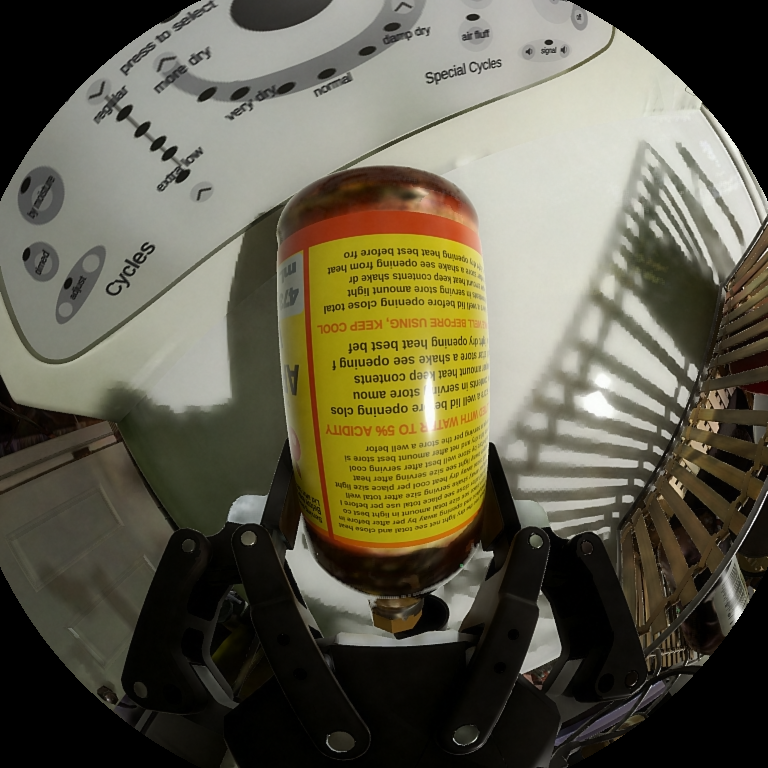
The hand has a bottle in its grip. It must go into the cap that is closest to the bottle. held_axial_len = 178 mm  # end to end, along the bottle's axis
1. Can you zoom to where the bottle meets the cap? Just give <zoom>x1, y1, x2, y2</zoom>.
<zoom>290, 460, 530, 700</zoom>
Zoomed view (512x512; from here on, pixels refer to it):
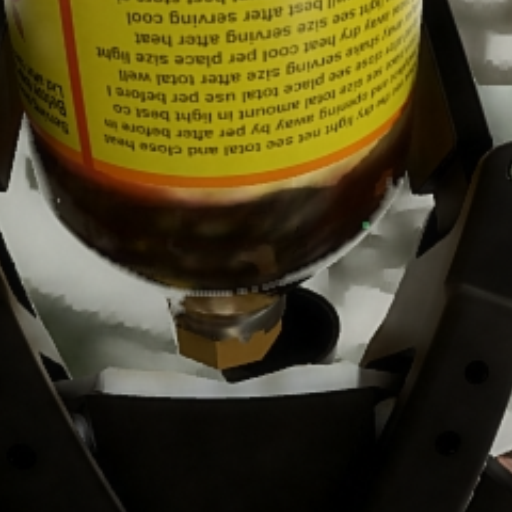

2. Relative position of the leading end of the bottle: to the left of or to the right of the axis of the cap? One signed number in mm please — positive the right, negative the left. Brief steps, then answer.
Leading end at [224, 329], cap at [277, 327]
Gap along the axis ≈ 6.8 mm
Pushed straight in, it lands at [226, 344]
Its miss has a component of 52.0 px to the left
Scale that way ≈ 4.16 px/mm
Offset = 52.0 / 4.16 = 12.5 mm
=> -12.5

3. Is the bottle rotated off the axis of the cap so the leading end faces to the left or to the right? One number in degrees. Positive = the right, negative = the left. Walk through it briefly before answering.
Leading end at [224, 329]
50 mm back along its center line: [215, 175]
If it were straight, that would be at [212, 177]
The difference has a component of 3.8 px to the right
At about 5.26 px/mm, that's 3.8 / 5.26 = 0.7 mm
Its rear end leans asin(0.7 / 50) = 1° that way, so its leading end points to the left
=> -1

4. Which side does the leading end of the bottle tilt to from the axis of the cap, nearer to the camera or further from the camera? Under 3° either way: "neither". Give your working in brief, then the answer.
Leading end at [224, 329]
50 mm back along its center line: [215, 175]
If it were straight, that would be at [212, 177]
The difference has a component of 2.4 px further from the camera
At about 3.18 px/mm, that's 2.4 / 3.18 = 0.8 mm
Its rear end leans asin(0.8 / 50) = 1° that way, so its leading end points nearer to the camera
=> neither

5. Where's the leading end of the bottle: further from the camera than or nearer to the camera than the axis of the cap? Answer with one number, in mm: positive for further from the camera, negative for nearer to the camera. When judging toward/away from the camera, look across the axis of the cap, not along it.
-4.6

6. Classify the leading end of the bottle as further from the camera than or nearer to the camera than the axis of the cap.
Nearer
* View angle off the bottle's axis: 38°
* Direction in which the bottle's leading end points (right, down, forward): [0.05, 0.99, 0.13]
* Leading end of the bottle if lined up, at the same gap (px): [277, 312]
